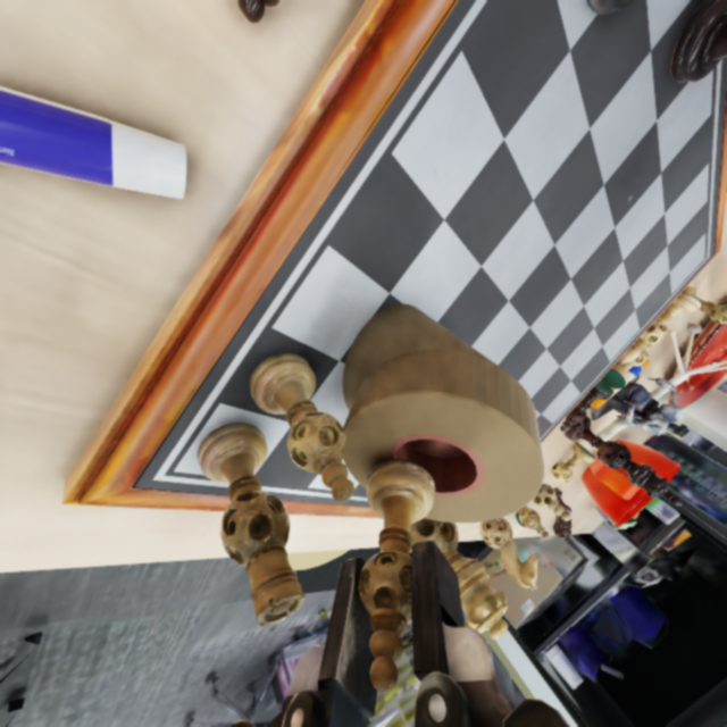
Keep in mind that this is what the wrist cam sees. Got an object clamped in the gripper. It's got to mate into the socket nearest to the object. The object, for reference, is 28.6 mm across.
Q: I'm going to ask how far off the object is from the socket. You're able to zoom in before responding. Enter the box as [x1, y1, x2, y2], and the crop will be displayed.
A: [180, 357, 550, 727]
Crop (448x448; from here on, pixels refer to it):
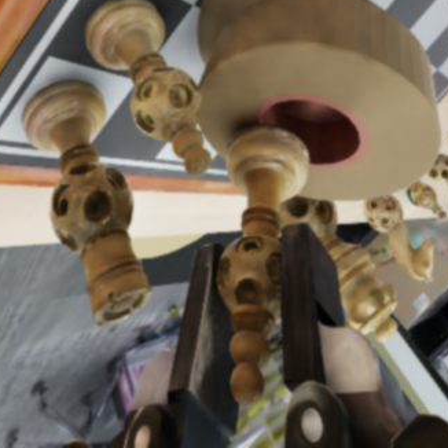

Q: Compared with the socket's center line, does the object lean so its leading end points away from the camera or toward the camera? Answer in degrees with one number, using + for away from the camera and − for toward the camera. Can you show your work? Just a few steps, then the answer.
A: If it were straight, the object would be seen about 56° from end-on
It's seen about 49° from end-on
Its rear end leans 56 - 49 = 7° toward the camera, so its leading end points away from the camera
Final answer: 7

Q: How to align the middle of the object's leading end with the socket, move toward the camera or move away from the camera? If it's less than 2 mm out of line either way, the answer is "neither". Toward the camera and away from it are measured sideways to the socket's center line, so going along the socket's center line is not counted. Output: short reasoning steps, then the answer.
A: Leading end at [267, 152], socket at [307, 134]
Gap along the axis ≈ 3.2 mm
Pushed straight in, it lands at [269, 145]
Its miss has a component of 19.8 px away from the camera
Scale that way ≈ 1.76 px/mm
Offset = 19.8 / 1.76 = 11.2 mm
Final answer: Toward

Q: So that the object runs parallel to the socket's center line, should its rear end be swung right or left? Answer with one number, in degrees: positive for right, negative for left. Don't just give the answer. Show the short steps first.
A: Leading end at [267, 152]
50 mm back along its center line: [254, 309]
If it were straight, that would be at [232, 315]
The difference has a component of 20.5 px right
At about 4.0 px/mm, that's 20.5 / 4.0 = 5.1 mm
Its rear end leans asin(5.1 / 50) = 6° that way, so its leading end points left
Final answer: -6

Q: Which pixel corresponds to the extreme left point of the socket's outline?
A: [258, 122]

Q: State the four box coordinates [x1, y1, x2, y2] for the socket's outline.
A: [259, 100, 359, 164]

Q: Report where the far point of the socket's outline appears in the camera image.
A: [301, 162]

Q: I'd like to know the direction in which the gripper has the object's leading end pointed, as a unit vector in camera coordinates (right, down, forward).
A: [0.16, -0.50, 0.85]

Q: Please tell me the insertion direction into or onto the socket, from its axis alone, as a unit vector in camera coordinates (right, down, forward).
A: [0.26, -0.59, 0.76]
